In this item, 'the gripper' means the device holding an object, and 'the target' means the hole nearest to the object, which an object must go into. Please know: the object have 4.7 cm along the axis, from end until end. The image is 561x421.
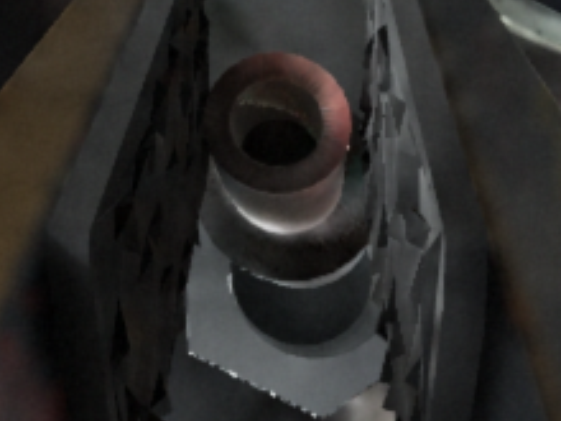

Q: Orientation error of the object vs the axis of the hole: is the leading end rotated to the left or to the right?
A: Right
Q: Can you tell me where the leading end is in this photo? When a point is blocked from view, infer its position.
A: (301, 215)
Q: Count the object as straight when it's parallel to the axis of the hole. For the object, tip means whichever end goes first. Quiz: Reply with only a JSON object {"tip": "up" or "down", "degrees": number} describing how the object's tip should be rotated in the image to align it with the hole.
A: {"tip": "up", "degrees": 5}
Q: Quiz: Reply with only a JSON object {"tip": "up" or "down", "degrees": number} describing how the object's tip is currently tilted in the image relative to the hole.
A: {"tip": "down", "degrees": 5}
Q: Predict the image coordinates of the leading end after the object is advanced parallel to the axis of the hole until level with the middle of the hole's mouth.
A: (300, 217)
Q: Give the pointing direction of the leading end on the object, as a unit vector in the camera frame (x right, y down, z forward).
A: [0.05, 0.14, 0.99]
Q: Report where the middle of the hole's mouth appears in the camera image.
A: (313, 270)
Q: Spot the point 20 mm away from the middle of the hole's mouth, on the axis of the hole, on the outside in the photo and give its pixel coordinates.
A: (326, 267)
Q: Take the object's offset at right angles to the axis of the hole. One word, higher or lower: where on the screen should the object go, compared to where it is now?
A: lower
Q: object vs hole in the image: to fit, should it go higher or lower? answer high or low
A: low
